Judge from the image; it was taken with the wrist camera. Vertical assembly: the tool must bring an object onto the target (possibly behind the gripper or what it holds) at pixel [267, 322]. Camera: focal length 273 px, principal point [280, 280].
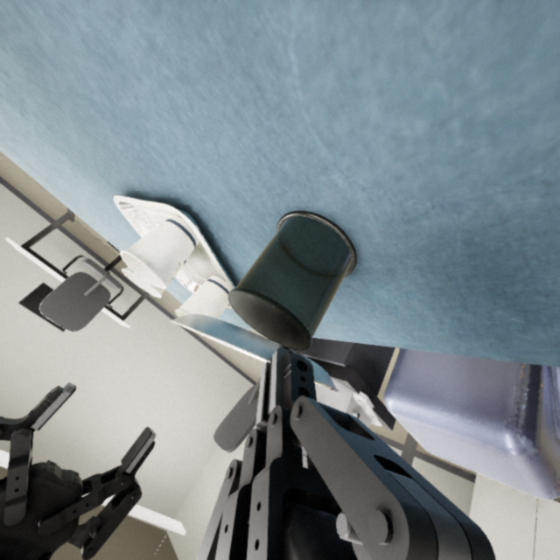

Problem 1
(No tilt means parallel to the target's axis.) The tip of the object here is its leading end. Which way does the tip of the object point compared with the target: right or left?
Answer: Left

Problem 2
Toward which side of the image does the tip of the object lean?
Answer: Left

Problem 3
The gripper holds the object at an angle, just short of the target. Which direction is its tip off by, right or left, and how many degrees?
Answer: Left, 10 degrees

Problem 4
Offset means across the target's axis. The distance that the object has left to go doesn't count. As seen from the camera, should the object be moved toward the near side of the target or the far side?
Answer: far

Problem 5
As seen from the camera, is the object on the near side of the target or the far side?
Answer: near

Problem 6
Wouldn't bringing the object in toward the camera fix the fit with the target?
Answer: No

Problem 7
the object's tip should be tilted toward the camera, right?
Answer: no

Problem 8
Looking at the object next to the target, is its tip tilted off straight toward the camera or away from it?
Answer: Its tip is tilted off toward the camera.

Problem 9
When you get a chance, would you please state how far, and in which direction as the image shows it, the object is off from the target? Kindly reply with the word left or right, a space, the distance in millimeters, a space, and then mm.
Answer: right 3.1 mm
